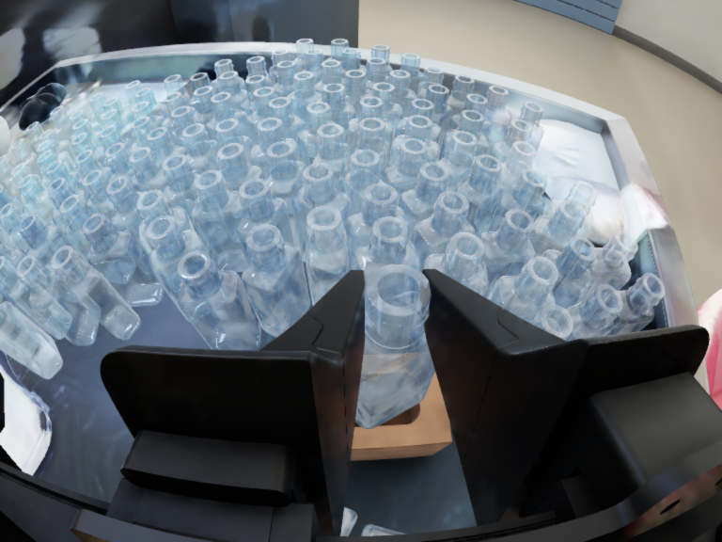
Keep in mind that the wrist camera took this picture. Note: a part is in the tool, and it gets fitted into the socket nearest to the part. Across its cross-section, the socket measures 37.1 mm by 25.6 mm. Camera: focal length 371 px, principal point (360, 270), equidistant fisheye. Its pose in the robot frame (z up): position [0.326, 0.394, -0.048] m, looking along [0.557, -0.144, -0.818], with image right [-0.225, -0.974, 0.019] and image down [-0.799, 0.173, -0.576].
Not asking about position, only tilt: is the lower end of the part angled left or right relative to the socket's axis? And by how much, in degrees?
right, 2°
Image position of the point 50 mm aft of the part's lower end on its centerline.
(391, 344)
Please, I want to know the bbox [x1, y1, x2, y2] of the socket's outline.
[339, 372, 420, 426]
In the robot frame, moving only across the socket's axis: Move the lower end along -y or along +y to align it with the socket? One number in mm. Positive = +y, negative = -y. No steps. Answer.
1.5
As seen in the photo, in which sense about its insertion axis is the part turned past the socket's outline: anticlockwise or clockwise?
anticlockwise
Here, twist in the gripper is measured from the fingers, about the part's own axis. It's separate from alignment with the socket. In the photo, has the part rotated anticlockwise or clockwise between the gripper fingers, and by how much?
It has rotated 28° anticlockwise between the fingers.
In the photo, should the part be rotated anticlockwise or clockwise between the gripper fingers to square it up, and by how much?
It should be rotated 28° clockwise between the fingers.
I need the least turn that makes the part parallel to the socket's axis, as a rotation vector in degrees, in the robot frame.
[0, -5, 0]
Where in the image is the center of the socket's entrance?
(379, 399)
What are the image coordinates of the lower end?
(383, 396)
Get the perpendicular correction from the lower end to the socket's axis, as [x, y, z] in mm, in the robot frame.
[0.5, 1.5, 0.0]
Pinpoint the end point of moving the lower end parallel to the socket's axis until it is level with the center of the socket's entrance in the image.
(383, 399)
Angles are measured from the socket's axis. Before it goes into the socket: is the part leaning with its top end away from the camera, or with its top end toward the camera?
away
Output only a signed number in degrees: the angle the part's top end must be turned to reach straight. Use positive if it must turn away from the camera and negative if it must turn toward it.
-4
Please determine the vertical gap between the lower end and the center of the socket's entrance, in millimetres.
5.2 mm
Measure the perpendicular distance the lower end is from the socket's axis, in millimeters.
1.6 mm
